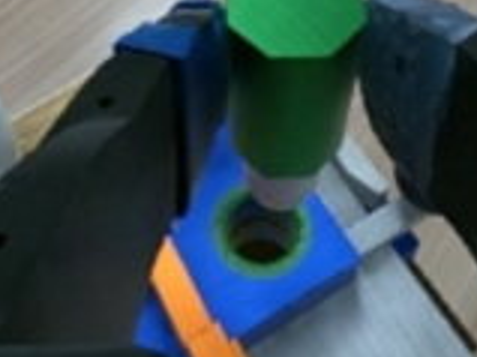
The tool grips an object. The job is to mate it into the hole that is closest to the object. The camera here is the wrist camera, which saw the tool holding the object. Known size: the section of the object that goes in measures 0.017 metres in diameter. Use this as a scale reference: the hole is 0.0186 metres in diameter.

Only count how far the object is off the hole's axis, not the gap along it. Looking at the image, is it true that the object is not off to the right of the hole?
No
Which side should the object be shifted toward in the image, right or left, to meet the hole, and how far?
Left, 4.5 mm
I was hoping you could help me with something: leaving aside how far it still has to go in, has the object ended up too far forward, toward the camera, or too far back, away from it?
forward
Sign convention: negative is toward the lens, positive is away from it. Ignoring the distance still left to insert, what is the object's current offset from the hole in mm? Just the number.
-3.2
